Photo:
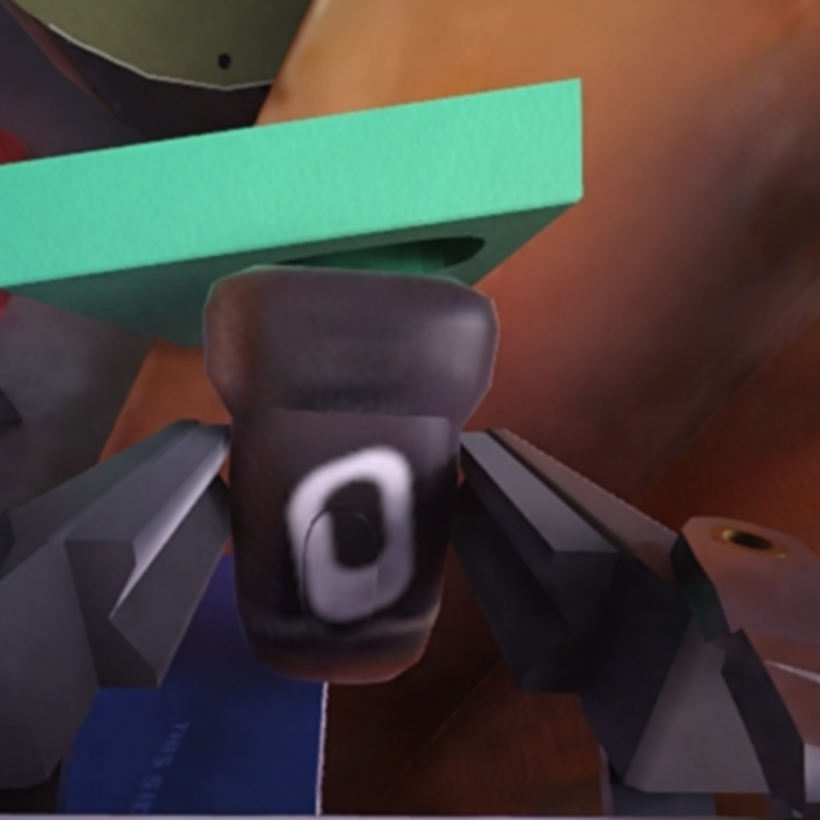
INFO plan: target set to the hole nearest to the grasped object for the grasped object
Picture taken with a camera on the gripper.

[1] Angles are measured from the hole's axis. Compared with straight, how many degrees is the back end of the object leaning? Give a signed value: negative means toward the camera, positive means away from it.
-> +7.4°
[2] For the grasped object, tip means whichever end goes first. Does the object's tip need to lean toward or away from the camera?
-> It needs to lean away from the camera.
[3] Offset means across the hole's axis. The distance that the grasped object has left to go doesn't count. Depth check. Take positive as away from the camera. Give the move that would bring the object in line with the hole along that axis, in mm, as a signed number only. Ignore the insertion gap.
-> +25.4
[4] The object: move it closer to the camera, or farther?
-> Farther
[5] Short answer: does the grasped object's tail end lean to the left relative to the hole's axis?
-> yes
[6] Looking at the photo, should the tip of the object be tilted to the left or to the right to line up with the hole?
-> To the left.
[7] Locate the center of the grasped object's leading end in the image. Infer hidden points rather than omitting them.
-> [354, 274]
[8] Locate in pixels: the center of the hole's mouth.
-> [356, 268]
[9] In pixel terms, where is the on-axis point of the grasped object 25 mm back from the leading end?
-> [347, 410]
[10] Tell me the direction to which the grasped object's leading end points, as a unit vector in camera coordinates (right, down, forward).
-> [0.06, -0.93, -0.37]
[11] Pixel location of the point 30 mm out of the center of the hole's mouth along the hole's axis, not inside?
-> [372, 399]
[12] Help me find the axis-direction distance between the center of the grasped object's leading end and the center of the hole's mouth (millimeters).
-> 6.9 mm
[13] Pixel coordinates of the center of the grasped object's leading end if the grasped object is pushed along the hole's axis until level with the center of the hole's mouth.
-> [349, 233]
